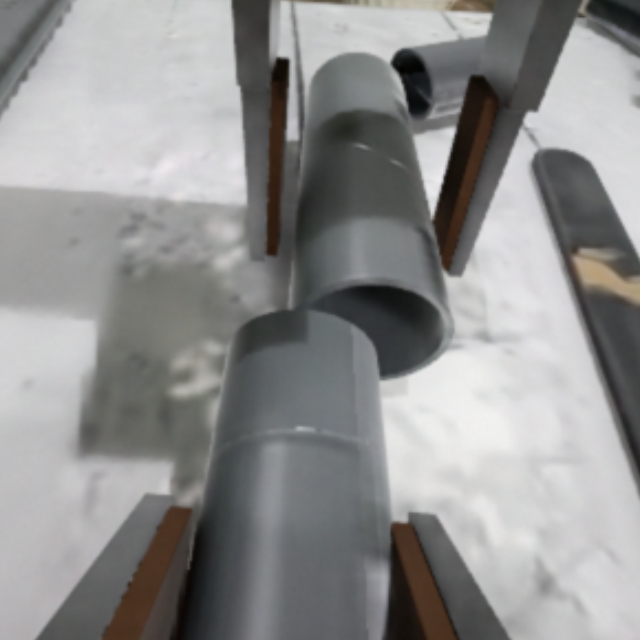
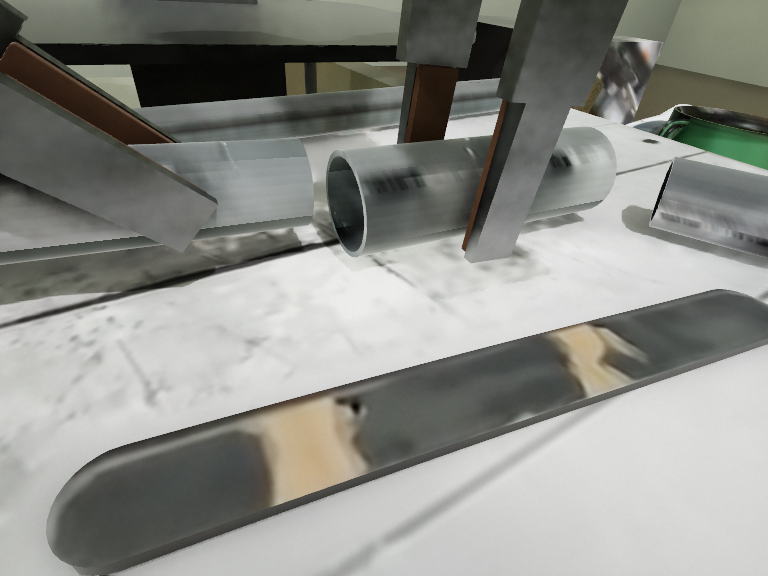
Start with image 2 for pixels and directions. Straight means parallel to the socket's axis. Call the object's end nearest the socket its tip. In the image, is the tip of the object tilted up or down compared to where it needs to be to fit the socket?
down

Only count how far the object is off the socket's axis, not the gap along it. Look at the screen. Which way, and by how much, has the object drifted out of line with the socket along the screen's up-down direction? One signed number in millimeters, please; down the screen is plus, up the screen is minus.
-8.8 mm

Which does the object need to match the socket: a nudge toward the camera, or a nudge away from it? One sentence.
It needs a nudge toward the camera.

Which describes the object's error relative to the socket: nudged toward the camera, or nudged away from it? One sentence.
It's nudged away from the camera.
